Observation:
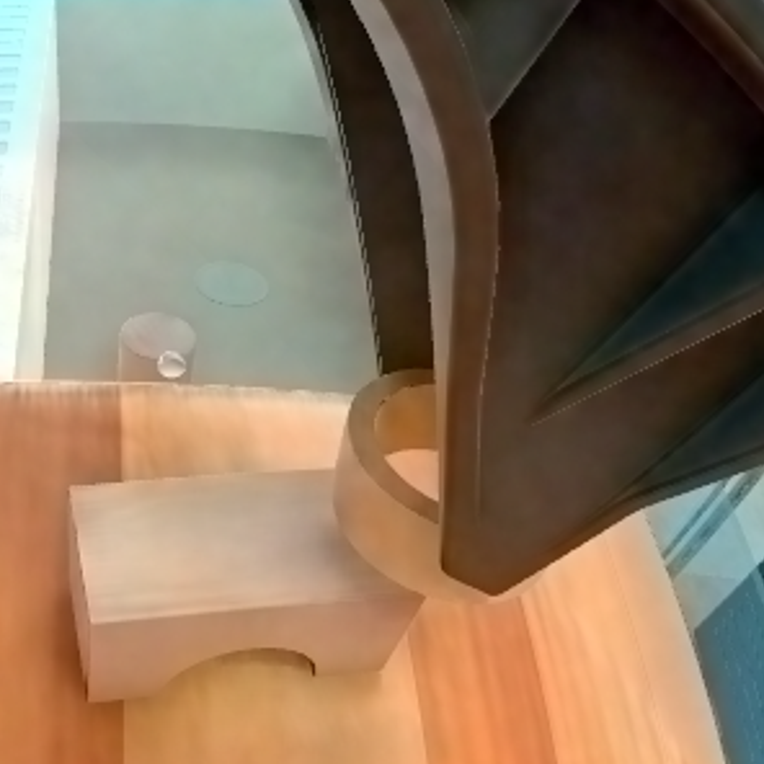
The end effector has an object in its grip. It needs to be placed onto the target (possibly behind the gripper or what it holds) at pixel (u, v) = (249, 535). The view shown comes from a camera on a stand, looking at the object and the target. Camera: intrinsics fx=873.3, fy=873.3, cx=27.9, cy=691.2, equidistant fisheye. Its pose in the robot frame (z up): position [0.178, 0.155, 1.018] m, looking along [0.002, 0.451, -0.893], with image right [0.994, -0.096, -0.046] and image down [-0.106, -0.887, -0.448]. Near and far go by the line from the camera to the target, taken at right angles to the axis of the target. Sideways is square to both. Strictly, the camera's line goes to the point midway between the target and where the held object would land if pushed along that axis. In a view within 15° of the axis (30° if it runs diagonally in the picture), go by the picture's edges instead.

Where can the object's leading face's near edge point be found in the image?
(418, 593)

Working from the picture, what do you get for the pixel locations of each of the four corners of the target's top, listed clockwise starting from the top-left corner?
(66, 485), (381, 463), (431, 592), (88, 624)

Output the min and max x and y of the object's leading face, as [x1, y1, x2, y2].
[331, 433, 551, 604]

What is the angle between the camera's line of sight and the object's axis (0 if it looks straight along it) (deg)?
48°

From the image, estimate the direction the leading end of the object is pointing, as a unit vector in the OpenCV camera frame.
[0.10, 0.53, 0.84]

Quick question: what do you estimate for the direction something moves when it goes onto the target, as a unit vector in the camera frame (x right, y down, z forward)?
[0.05, 0.45, 0.89]

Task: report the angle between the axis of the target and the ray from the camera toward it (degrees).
38°

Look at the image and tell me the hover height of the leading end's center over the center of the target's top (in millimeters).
11.7 mm

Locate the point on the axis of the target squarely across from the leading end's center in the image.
(261, 492)

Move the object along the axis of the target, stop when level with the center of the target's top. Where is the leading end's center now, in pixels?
(422, 551)

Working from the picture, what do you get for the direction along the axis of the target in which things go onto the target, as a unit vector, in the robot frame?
[0.00, 0.00, -1.00]

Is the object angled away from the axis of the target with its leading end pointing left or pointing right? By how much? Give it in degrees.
Right, 5°

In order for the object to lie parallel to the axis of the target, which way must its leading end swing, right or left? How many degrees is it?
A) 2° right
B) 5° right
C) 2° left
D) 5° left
D

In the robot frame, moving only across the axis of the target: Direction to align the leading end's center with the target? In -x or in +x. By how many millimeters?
-x, 31.5 mm

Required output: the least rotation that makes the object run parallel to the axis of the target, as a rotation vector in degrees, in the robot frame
[6, 2, 0]

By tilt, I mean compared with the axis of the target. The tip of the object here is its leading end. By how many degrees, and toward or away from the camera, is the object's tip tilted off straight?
4 degrees, toward the camera.

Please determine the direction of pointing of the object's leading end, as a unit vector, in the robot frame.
[0.04, -0.10, -0.99]
